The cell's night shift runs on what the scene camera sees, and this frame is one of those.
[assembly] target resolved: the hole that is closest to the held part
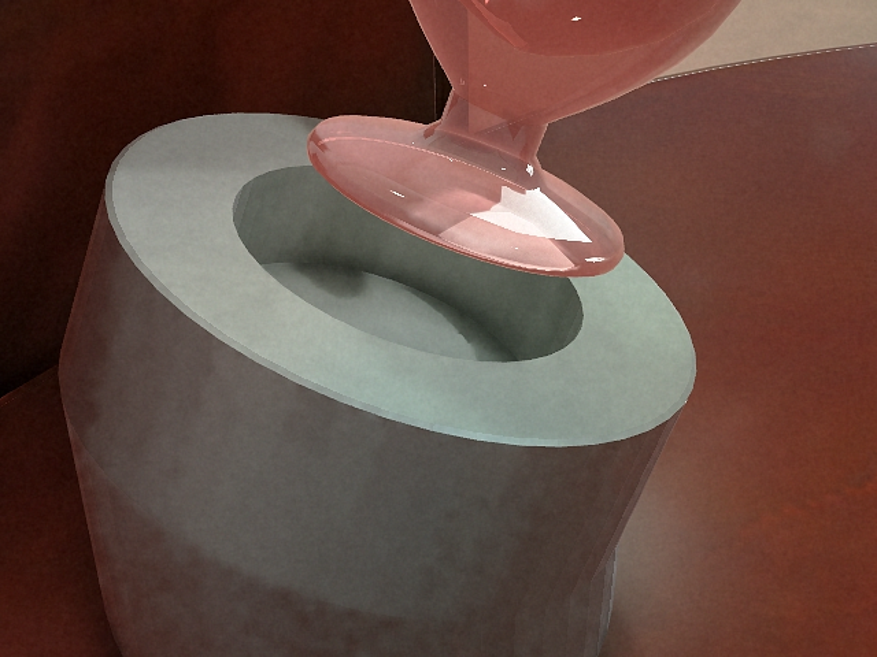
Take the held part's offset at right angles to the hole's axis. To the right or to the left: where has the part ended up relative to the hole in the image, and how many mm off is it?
To the right, 5.3 mm
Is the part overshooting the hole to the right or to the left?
right
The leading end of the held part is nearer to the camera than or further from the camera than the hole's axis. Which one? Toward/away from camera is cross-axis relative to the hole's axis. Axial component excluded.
Further
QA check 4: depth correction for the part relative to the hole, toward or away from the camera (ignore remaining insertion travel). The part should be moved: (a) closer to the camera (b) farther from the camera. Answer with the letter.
a
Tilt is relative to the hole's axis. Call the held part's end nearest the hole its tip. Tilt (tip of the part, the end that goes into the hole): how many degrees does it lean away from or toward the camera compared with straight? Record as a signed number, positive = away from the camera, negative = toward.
-7°
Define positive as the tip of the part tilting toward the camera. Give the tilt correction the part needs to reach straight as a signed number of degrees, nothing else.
-7
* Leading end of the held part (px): (462, 206)
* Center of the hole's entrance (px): (411, 256)
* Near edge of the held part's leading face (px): (445, 254)
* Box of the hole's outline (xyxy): [233, 166, 583, 362]
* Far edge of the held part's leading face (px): (476, 166)
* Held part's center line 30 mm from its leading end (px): (521, 49)
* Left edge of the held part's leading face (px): (306, 148)
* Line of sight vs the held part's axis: 74 degrees
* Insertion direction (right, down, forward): [-0.32, 0.83, 0.46]
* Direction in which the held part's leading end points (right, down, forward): [-0.33, 0.88, 0.35]
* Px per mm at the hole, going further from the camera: 2.5
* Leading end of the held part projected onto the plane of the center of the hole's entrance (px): (452, 233)
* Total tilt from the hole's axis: 7 degrees
